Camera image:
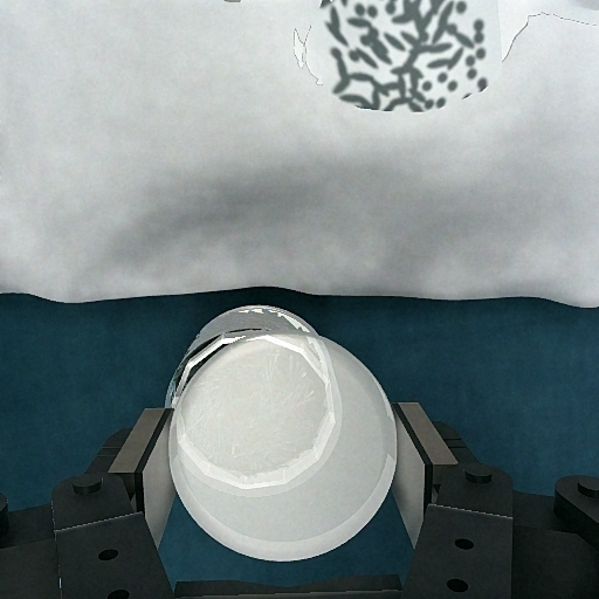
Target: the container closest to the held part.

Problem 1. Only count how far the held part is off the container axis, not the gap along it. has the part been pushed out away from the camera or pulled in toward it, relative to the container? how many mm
pulled in toward the camera, 3.5 mm
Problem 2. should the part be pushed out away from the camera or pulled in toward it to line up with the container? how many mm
pushed out away from the camera, 3.5 mm
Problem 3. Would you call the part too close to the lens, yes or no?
Yes
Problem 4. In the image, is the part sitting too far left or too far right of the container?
Right
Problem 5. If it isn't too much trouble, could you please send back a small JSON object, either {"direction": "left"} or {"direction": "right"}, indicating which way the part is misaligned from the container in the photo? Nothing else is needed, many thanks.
{"direction": "right"}
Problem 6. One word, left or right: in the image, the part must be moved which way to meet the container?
left
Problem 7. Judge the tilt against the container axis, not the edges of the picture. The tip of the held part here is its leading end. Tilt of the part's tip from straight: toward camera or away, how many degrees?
Away, 10°
